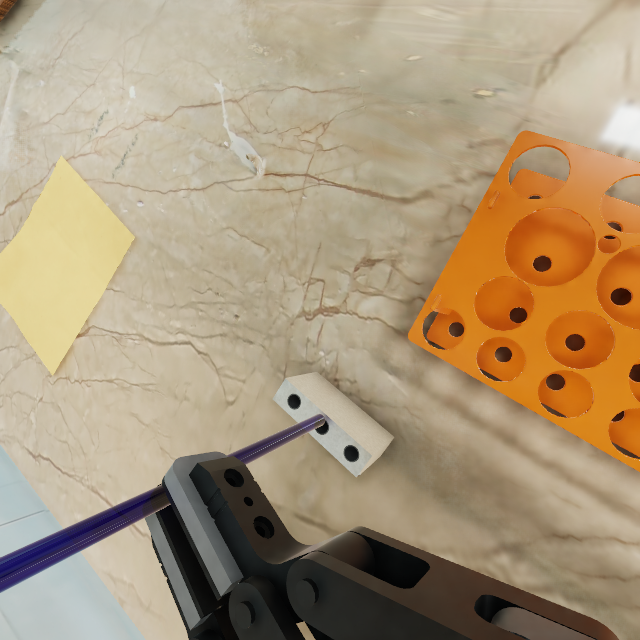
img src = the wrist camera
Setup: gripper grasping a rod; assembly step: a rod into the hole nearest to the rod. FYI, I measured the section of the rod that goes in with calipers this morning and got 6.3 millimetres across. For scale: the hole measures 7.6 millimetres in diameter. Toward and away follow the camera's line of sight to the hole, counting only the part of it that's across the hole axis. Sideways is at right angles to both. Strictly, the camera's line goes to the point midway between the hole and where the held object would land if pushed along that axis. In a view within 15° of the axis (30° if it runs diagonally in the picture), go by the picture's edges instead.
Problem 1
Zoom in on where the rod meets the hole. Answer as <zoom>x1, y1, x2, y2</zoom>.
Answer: <zoom>260, 350, 360, 450</zoom>
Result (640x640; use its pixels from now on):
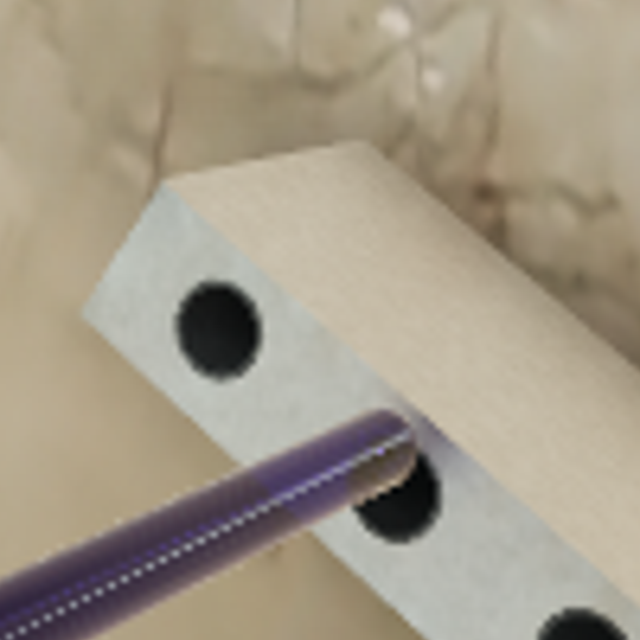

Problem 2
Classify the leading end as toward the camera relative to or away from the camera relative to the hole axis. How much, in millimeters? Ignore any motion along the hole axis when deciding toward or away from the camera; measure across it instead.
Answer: Toward, 2.4 mm

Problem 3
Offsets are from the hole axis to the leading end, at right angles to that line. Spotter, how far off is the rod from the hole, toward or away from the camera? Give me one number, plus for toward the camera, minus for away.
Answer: +2.4 mm
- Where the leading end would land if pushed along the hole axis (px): [399, 438]
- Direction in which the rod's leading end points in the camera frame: [0.43, 0.02, 0.90]
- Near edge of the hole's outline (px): [431, 473]
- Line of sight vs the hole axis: 29 degrees
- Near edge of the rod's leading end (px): [421, 428]
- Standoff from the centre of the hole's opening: 0.9 mm
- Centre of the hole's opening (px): [394, 490]
